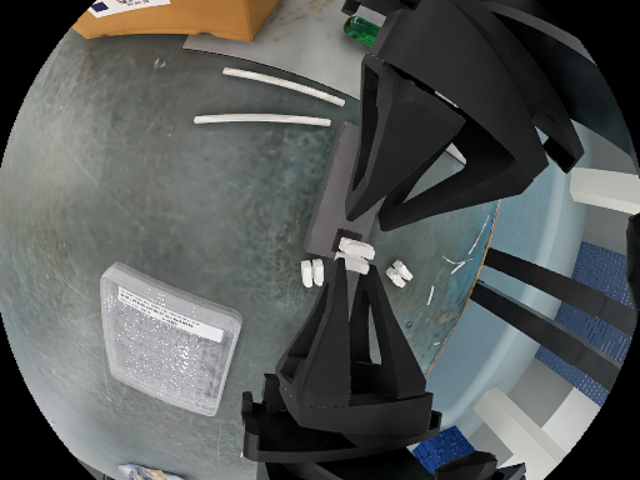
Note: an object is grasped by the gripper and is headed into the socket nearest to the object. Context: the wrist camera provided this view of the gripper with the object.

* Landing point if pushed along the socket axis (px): (338, 242)
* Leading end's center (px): (351, 252)
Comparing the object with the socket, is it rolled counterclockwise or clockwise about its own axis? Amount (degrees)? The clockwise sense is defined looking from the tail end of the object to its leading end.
0 deg
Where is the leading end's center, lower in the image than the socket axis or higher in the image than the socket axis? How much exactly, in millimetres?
Higher, 1 mm
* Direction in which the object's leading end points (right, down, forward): [-0.19, -0.25, 0.95]
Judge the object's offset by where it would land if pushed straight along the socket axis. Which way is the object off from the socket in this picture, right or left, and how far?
Left, 7 mm
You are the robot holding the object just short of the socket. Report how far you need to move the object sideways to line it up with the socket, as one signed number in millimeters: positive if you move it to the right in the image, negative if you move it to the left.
+7 mm
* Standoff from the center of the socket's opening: 29 mm
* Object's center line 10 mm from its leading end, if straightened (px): (356, 257)
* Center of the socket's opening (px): (347, 242)
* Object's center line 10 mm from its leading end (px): (356, 258)
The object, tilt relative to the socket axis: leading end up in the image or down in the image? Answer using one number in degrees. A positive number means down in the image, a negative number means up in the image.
-1
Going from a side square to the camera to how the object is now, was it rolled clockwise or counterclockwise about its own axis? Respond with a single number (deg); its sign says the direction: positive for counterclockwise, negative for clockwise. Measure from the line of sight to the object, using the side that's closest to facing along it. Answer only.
27
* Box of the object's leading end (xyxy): [333, 236, 368, 268]
